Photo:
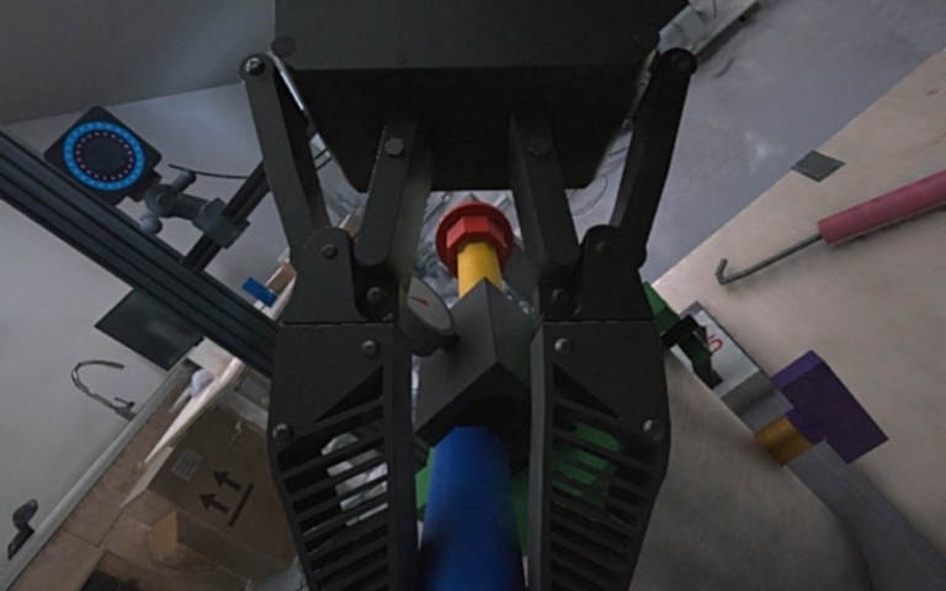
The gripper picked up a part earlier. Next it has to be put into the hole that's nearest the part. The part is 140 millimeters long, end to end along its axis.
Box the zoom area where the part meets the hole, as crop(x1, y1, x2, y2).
crop(310, 290, 610, 590)
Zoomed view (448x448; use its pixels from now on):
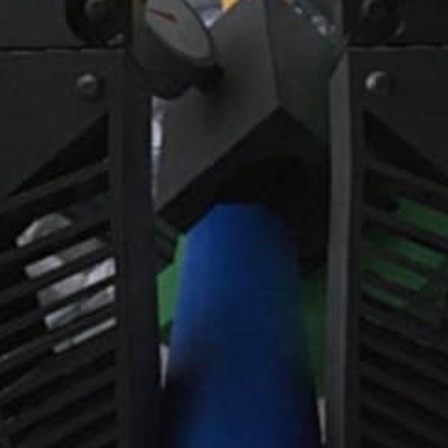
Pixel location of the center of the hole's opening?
(277, 210)
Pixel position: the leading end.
(240, 250)
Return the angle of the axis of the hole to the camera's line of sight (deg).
41 deg
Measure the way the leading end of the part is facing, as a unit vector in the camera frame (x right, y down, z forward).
[0.00, -0.16, 0.99]
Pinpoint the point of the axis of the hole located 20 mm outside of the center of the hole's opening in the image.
(285, 280)
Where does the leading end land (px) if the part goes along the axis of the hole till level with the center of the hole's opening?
(239, 227)
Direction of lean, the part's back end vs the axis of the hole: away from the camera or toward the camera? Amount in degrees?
Toward, 16 deg
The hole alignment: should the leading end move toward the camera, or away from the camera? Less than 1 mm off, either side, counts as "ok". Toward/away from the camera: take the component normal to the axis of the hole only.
Toward
